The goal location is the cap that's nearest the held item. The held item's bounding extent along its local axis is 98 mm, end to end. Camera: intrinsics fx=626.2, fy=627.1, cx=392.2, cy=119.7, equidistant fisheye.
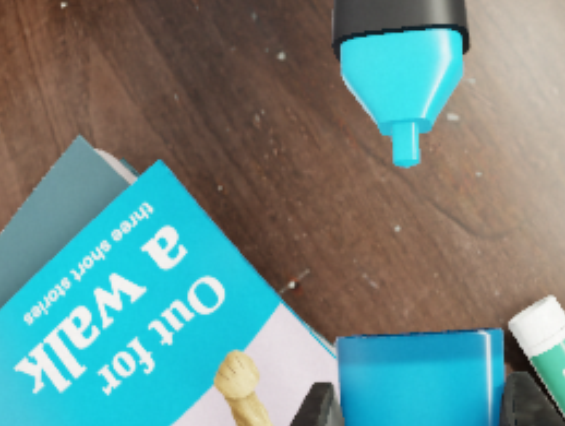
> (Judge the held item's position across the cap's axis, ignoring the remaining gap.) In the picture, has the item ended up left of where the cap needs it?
Yes

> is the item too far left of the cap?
yes

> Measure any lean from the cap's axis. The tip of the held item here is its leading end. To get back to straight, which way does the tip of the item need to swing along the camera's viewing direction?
Away from the camera

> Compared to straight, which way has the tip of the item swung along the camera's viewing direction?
Toward the camera
